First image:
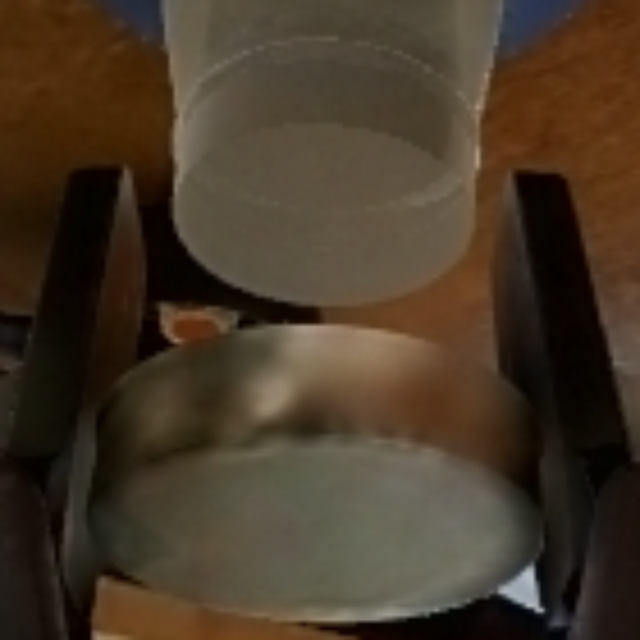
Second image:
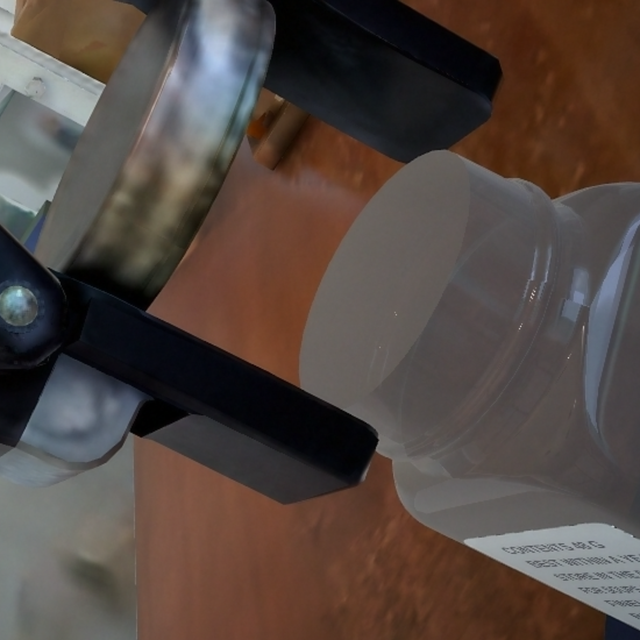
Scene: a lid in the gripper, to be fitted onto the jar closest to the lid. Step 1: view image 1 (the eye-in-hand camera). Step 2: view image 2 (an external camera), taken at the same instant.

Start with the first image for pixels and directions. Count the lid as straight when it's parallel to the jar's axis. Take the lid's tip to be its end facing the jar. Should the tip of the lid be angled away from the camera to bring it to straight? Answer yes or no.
no
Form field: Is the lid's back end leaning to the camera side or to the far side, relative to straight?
The back end leans 3° to the camera side.
